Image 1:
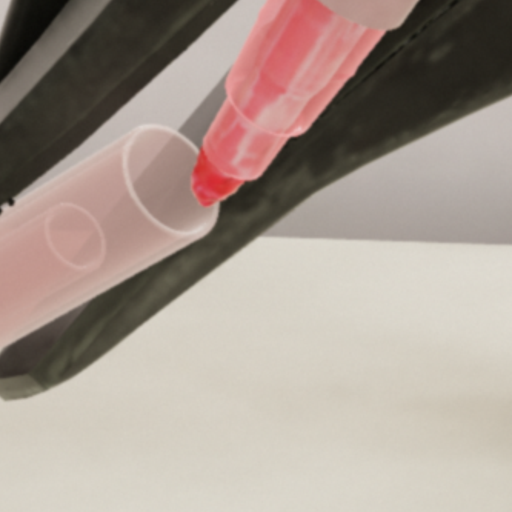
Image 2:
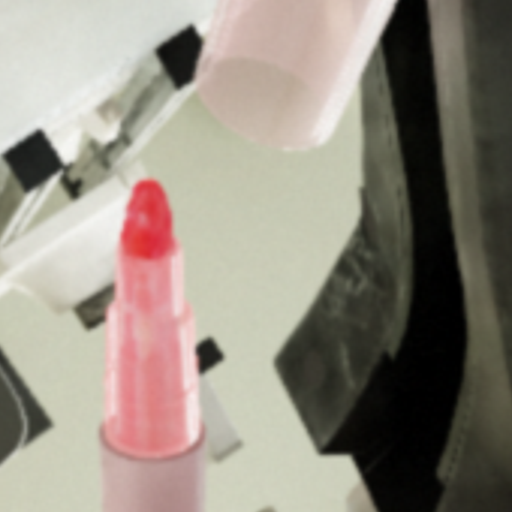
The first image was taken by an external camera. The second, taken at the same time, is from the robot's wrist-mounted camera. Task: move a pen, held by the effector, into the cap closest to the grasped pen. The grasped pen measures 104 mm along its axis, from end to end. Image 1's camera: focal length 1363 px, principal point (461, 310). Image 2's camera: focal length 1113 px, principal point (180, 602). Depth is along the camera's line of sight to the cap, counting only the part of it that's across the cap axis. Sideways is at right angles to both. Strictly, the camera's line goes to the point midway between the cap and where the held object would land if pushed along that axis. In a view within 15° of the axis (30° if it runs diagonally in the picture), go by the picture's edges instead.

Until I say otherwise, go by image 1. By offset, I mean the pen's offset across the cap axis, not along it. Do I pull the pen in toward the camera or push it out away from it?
Push it out away from the camera, 7.7 mm.
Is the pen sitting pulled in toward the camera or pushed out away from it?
Pulled in toward the camera, 7.7 mm.
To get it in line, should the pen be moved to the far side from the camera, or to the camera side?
To the far side from the camera, 7.7 mm.
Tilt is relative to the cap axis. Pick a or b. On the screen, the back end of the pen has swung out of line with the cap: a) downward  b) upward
b
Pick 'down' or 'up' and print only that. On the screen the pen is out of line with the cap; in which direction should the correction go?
up
